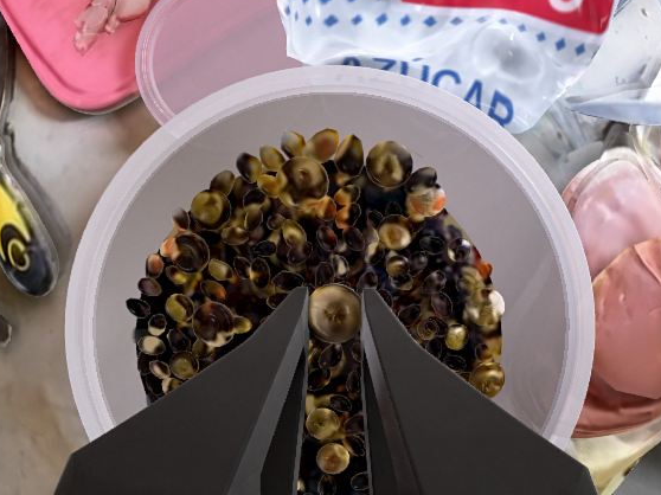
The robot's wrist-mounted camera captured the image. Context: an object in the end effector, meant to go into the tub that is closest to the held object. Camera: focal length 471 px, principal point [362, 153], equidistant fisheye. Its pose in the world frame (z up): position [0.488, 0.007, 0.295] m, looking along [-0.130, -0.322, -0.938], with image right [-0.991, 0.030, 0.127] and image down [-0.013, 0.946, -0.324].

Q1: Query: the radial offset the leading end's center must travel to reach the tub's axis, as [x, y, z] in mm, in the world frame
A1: [-5.1, 6.9, 0.0]

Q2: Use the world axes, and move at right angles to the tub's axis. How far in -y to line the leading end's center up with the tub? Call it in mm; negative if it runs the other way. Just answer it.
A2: -7

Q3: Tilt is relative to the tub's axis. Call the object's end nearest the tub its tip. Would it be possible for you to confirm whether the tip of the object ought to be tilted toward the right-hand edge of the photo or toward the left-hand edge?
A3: It ought to be tilted toward the right-hand edge.

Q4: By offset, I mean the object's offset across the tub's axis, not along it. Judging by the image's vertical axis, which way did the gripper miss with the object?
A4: Up

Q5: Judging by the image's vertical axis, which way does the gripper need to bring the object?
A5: Down

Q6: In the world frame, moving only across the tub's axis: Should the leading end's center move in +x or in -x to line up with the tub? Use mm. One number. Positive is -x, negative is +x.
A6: 5

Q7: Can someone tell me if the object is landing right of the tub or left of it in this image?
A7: It's landing left of it.

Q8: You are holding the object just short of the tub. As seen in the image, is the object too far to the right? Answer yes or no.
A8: No

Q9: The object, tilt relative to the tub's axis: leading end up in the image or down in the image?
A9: down

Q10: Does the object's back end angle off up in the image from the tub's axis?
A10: yes

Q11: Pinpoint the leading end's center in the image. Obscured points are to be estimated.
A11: [332, 316]

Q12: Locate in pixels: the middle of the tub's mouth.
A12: [341, 335]

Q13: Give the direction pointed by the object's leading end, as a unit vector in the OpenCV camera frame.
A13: [-0.22, 0.54, 0.81]

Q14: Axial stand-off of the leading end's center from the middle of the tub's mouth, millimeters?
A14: Can't tell exactly when looking along the axis: roughly 23 to 39 mm. A look from the side would settle it.

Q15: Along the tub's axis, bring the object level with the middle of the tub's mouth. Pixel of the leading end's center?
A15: [325, 314]

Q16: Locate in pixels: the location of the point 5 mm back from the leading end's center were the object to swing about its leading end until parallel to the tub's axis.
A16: [334, 316]
